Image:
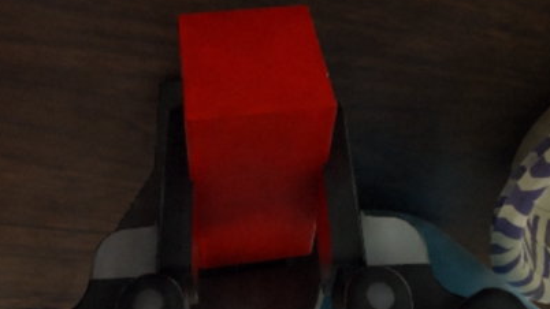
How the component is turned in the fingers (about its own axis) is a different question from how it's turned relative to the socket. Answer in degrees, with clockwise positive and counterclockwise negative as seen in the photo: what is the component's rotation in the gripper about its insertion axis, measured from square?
-6°
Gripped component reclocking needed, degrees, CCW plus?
-6°
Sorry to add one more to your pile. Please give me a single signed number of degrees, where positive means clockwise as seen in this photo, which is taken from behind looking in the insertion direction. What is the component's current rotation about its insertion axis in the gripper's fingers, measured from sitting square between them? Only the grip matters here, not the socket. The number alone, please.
-6
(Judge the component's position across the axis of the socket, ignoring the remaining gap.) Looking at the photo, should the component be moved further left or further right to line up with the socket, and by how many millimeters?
Further left, 4.5 mm
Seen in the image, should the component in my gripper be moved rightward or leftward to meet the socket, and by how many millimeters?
Leftward, 4.5 mm
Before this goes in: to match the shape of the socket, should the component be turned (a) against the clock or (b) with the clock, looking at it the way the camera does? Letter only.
a
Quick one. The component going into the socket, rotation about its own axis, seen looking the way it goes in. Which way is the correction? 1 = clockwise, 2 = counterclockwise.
2
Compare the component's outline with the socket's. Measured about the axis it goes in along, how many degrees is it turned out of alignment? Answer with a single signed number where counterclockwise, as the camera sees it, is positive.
-2 degrees
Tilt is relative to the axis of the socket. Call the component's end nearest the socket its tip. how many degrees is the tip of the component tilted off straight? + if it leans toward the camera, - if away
-6°
